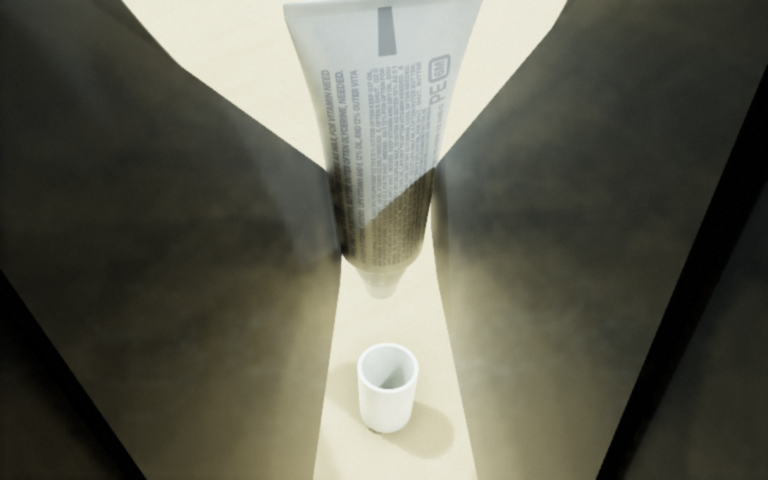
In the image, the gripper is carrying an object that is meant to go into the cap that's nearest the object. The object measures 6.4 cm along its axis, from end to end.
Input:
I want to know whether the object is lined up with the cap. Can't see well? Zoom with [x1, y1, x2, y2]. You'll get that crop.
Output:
[140, 50, 560, 470]
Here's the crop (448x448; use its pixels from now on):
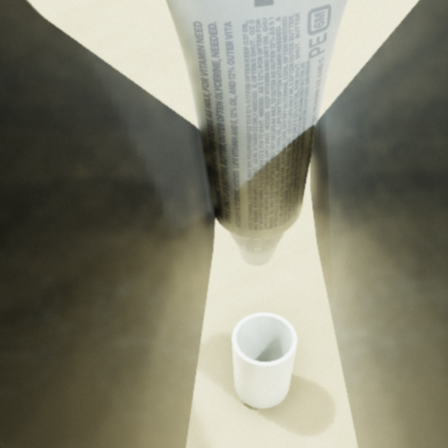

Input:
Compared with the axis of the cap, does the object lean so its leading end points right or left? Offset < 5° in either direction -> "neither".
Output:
neither

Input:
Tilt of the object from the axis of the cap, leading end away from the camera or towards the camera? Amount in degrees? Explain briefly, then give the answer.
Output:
Leading end at (256, 252)
50 mm back along its center line: (260, 41)
If it were straight, that would be at (269, 1)
The difference has a component of 32.2 px towards the camera
At about 3.18 px/mm, that's 32.2 / 3.18 = 10.1 mm
Its back end leans asin(10.1 / 50) = 12° that way, so its leading end points away from the camera
=> 12° away

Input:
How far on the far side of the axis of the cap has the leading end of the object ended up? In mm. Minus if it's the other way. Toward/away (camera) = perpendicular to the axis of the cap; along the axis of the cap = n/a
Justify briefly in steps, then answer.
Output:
Leading end at (256, 252), cap at (264, 338)
Gap along the axis ≈ 30.7 mm
Pushed straight in, it lands at (252, 348)
Its miss has a component of 10.9 px towards the camera
Scale that way ≈ 3.62 px/mm
Offset = 10.9 / 3.62 = 3.0 mm
=> -3.0
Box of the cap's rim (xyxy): [236, 316, 292, 361]
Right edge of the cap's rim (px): (292, 339)
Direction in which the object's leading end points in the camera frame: [-0.01, 0.61, 0.79]
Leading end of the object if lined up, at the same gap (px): (271, 242)
